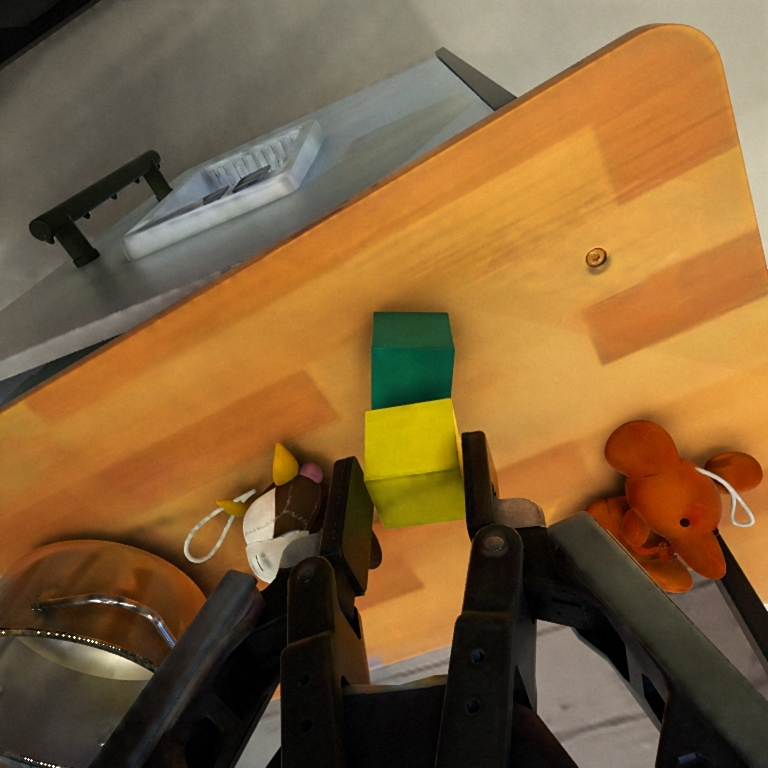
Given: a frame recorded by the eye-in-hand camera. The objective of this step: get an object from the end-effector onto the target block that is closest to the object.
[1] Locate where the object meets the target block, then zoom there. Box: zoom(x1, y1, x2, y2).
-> zoom(270, 300, 530, 560)
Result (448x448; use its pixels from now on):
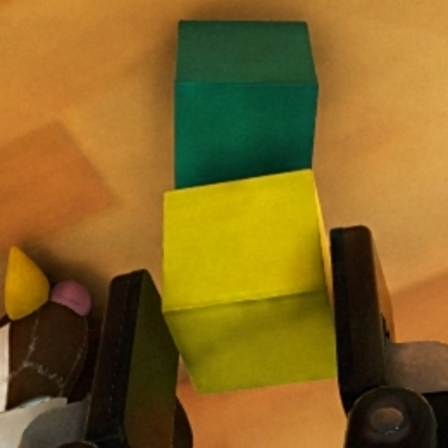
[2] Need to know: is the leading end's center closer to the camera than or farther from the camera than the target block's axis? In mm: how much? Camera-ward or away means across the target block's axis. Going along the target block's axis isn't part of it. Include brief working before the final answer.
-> Leading end at (250, 226), target block at (244, 144)
Gap along the axis ≈ 13.1 mm
Pushed straight on, it lands at (248, 188)
Its miss has a component of 44.5 px farther from the camera
Scale that way ≈ 3.9 px/mm
Offset = 44.5 / 3.9 = 11.4 mm
=> 11.4 mm farther
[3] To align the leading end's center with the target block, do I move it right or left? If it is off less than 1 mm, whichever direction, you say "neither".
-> neither
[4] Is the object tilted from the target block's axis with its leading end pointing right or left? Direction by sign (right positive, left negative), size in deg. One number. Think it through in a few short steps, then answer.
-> Leading end at (250, 226)
20 mm back along its center line: (255, 306)
If it were straight, that would be at (254, 292)
The difference has a component of 0.4 px right
At about 5.32 px/mm, that's 0.4 / 5.32 = 0.1 mm
Its back end leans asin(0.1 / 20) = 0° that way
=> 0
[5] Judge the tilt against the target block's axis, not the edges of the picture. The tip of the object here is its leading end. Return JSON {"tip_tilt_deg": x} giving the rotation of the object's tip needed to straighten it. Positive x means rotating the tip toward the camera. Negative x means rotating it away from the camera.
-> {"tip_tilt_deg": -12}
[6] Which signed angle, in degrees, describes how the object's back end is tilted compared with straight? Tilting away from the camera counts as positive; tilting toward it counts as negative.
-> +12°
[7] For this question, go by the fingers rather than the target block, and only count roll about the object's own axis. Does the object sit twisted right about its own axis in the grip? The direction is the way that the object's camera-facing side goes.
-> yes
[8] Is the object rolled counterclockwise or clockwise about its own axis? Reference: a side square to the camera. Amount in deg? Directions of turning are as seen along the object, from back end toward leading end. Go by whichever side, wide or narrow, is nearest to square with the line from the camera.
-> 8° counterclockwise
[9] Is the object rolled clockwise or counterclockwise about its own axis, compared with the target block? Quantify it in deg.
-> 13° counterclockwise
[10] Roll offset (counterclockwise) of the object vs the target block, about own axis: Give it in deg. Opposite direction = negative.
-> 13
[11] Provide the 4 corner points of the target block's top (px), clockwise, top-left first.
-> (173, 81), (320, 83), (309, 202), (173, 200)
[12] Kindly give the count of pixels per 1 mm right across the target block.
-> 4.8
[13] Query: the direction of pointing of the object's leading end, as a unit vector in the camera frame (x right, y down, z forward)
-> [-0.01, -0.71, 0.71]
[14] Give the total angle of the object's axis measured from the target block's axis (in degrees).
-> 12
